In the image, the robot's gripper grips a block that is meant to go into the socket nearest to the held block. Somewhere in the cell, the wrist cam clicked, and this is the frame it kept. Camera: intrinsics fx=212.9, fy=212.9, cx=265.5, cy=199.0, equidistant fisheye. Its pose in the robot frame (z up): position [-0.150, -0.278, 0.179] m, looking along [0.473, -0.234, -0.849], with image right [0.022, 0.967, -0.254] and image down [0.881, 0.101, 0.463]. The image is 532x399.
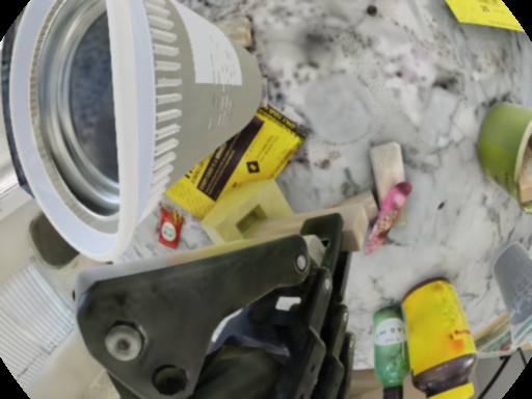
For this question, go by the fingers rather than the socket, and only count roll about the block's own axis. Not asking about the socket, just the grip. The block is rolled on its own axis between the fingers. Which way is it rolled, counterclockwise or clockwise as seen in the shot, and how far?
Clockwise, 4°

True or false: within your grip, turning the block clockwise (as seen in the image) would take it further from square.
True

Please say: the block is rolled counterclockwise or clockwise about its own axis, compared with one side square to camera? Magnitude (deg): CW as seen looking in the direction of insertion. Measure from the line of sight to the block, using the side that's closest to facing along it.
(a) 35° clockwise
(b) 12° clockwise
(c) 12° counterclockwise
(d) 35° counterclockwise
d

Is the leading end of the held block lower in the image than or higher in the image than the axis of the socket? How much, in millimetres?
Lower, 9.3 mm

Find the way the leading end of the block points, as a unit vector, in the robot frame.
[0.46, -0.83, -0.32]

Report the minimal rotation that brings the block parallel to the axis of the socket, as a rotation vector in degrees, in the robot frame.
[14, 8, -1]

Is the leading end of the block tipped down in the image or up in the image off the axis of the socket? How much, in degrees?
Down, 12°

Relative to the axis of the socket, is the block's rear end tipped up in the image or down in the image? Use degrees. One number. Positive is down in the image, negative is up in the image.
-12

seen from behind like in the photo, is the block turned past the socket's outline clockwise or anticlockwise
clockwise

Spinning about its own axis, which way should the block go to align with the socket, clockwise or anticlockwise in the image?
It should go anticlockwise.

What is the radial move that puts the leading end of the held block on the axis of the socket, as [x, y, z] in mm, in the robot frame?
[-10.3, -3.8, -2.3]

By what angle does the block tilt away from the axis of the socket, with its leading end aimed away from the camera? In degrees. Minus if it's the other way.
-10

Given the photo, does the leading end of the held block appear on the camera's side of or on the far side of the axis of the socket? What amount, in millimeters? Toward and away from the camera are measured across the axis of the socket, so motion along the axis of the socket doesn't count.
Far side, 6.3 mm

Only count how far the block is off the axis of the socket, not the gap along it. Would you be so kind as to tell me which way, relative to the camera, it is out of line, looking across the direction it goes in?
Away from the camera
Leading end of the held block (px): [260, 236]
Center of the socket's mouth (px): [252, 222]
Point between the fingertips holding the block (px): [330, 232]
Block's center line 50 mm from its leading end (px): [320, 230]
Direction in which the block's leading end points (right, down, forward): [-0.71, 0.18, 0.68]
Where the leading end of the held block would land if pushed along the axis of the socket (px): [257, 235]
